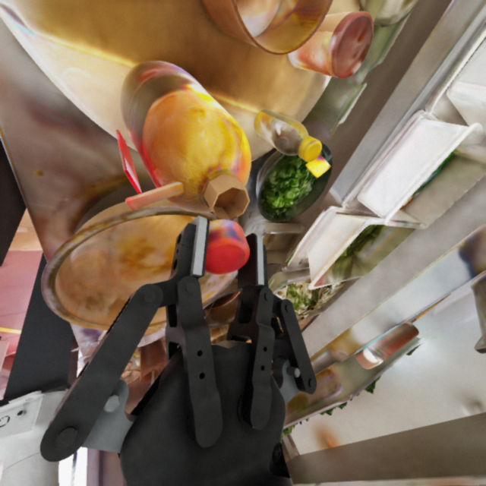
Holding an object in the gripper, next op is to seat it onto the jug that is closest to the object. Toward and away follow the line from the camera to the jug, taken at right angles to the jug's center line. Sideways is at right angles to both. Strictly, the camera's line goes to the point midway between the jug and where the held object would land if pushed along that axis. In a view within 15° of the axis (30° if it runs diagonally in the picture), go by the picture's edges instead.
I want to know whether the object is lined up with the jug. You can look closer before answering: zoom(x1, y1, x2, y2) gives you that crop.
zoom(150, 140, 290, 280)
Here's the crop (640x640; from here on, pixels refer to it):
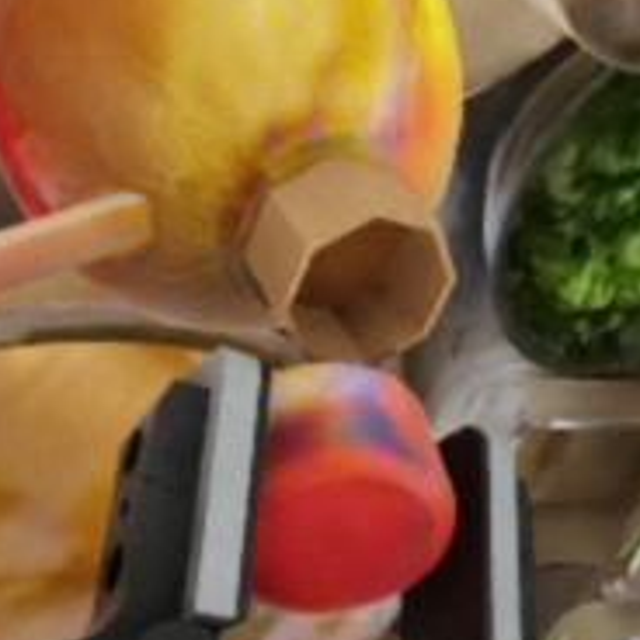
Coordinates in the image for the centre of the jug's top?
x=371, y=296
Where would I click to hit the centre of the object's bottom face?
x=318, y=445
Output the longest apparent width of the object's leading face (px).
222 px
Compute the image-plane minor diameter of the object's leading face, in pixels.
160 px
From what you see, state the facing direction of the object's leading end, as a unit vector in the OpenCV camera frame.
[-0.24, -0.69, 0.68]
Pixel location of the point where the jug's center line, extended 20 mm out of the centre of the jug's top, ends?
x=427, y=372
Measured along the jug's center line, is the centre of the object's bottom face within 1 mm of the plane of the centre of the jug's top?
No
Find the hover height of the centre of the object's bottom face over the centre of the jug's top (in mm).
9 mm
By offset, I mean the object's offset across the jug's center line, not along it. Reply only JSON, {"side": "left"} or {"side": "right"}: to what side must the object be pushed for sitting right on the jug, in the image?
{"side": "right"}
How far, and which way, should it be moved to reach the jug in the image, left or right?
20 mm right
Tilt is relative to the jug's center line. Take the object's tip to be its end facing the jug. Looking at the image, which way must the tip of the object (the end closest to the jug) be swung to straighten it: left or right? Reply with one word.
left
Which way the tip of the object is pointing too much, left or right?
It points too much to the right.
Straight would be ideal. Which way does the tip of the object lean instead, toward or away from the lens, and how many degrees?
Away from the lens, 6.2°
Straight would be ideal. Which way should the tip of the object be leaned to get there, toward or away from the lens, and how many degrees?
Toward the lens, 6.2°
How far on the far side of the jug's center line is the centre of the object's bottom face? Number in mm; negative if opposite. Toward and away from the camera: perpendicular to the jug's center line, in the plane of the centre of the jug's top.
13
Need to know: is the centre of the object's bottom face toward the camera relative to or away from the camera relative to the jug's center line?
Away
